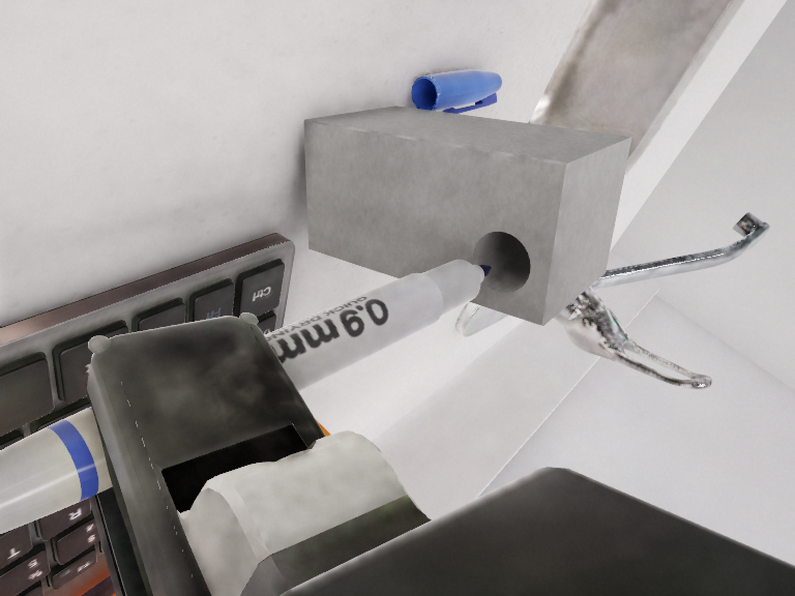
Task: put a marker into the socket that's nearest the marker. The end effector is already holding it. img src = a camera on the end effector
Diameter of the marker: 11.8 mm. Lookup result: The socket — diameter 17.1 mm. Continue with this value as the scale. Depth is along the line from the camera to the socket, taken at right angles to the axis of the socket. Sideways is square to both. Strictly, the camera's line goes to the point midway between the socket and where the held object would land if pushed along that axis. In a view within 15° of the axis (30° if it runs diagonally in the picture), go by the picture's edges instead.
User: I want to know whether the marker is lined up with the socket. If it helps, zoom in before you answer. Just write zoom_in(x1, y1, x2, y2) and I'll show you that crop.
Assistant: zoom_in(360, 180, 580, 400)
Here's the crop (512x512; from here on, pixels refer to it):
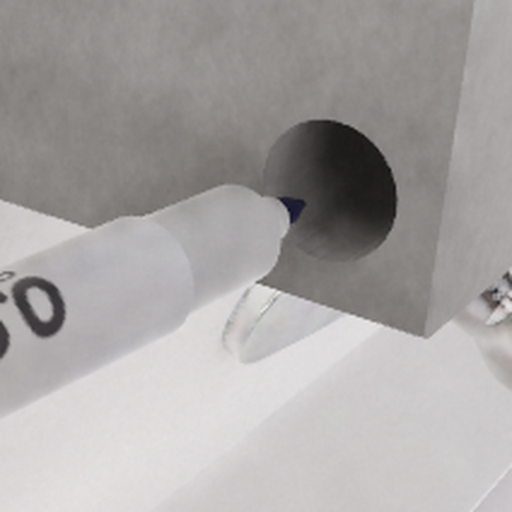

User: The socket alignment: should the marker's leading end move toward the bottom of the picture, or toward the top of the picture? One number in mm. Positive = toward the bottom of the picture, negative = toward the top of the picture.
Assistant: 0.3

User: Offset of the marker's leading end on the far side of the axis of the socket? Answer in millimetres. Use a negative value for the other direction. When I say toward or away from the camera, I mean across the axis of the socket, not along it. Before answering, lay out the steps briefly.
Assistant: Leading end at [303, 203], socket at [328, 191]
Gap along the axis ≈ 8.1 mm
Pushed straight in, it lands at [338, 182]
Its miss has a component of 13.6 px nearer to the camera
Scale that way ≈ 7.5 px/mm
Offset = 13.6 / 7.5 = 1.8 mm
Answer: -1.8

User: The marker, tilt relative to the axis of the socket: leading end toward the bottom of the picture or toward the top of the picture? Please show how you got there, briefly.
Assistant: Leading end at [303, 203]
30 mm back along its center line: [141, 277]
If it were straight, that would be at [145, 296]
The difference has a component of 18.5 px toward the top of the picture
At about 10.71 px/mm, that's 18.5 / 10.71 = 1.7 mm
Its rear end leans asin(1.7 / 30) = 3° that way, so its leading end points toward the bottom of the picture
Answer: down
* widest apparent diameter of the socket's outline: 149 px
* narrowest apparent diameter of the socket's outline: 127 px
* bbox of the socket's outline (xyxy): [263, 119, 396, 261]
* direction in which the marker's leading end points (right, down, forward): [0.62, -0.27, 0.74]
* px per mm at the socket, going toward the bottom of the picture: 8.7
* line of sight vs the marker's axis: 33 degrees
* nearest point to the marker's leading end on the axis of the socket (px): [293, 212]
